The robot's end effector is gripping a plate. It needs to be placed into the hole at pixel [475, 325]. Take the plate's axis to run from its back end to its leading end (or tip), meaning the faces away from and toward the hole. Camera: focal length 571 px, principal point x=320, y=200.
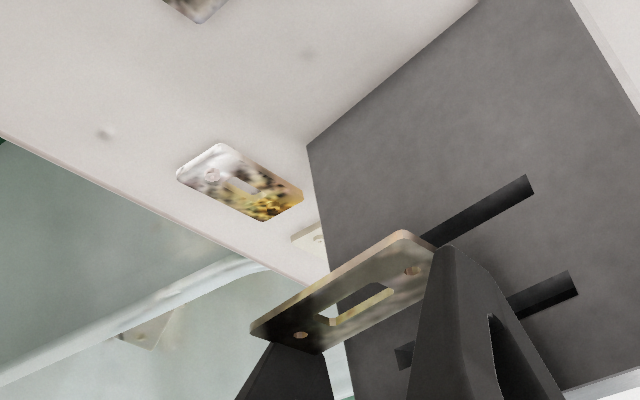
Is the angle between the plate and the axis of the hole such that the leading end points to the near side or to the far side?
near side
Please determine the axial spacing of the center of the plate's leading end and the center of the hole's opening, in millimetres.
21 mm
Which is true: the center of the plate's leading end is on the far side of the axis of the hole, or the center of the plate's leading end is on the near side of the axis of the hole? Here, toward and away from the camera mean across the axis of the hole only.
far side
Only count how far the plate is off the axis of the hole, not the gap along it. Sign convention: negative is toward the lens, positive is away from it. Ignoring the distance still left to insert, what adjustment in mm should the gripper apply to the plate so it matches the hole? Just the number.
-9
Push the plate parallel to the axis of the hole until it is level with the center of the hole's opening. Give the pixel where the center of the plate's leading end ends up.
x=441, y=326
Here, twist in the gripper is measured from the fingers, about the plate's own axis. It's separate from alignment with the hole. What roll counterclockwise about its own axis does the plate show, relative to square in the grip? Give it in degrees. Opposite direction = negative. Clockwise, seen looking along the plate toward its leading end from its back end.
+1.6
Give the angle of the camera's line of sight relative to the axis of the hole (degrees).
32.8°
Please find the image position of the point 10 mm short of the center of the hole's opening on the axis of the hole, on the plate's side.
x=450, y=320
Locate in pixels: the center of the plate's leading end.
x=384, y=315
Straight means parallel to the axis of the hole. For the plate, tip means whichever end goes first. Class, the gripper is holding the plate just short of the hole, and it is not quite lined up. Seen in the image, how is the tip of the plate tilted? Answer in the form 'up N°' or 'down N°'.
down 8.9°
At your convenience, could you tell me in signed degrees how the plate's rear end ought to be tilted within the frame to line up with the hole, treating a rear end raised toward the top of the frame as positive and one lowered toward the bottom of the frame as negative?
-8.9°
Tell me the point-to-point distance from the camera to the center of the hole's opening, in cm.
14.1 cm
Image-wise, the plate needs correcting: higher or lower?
Higher
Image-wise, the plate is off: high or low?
Low
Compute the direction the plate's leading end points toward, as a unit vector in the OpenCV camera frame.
[0.73, 0.40, 0.56]
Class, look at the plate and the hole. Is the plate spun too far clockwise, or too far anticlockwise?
anticlockwise
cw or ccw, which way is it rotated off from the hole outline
ccw
